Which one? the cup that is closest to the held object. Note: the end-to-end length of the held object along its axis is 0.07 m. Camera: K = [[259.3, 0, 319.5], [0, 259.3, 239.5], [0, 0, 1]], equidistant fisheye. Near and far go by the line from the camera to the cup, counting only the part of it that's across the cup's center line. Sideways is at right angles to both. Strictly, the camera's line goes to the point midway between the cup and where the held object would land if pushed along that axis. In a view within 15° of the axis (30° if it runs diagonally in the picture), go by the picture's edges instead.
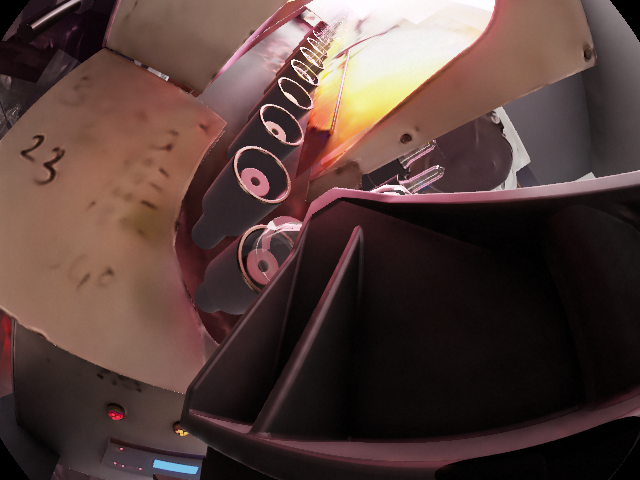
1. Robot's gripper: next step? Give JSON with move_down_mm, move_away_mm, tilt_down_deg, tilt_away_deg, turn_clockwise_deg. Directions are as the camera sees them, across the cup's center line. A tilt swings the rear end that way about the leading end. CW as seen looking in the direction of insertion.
{"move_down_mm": 0.0, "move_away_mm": 5.2, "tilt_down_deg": -4, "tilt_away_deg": 2, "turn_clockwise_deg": 0}
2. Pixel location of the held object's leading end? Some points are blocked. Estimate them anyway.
(274, 259)
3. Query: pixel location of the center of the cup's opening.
(273, 260)
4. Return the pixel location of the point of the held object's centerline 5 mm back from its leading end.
(281, 257)
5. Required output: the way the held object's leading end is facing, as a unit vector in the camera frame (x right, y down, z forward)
[-0.70, 0.30, 0.65]
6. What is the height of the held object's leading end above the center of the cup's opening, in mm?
7.7 mm
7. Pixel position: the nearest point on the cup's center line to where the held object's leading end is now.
(282, 255)
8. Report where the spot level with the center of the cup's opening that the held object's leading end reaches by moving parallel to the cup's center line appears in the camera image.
(265, 265)
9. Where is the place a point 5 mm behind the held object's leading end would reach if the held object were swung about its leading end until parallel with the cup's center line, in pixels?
(281, 256)
